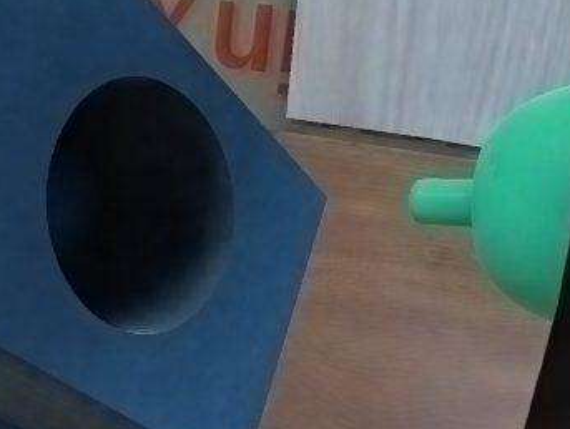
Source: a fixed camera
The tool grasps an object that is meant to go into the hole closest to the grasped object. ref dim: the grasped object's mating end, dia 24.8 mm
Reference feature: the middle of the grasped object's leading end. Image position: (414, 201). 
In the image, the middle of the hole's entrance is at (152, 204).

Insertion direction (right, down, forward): [-0.82, 0.06, 0.57]
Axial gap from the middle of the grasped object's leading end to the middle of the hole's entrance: 27 mm
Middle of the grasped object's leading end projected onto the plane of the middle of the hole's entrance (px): (199, 215)
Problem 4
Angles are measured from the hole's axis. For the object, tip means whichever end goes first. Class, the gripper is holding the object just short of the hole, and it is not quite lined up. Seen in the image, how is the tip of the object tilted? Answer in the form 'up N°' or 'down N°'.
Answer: up 5.4°
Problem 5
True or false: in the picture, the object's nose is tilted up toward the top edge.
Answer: True
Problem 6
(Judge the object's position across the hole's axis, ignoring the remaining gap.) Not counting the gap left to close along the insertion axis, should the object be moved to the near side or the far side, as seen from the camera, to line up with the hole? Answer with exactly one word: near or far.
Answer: near
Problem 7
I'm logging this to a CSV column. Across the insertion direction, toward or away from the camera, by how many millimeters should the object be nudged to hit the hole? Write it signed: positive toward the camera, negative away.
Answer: 7
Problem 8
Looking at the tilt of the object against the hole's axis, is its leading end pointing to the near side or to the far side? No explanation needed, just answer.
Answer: Near side
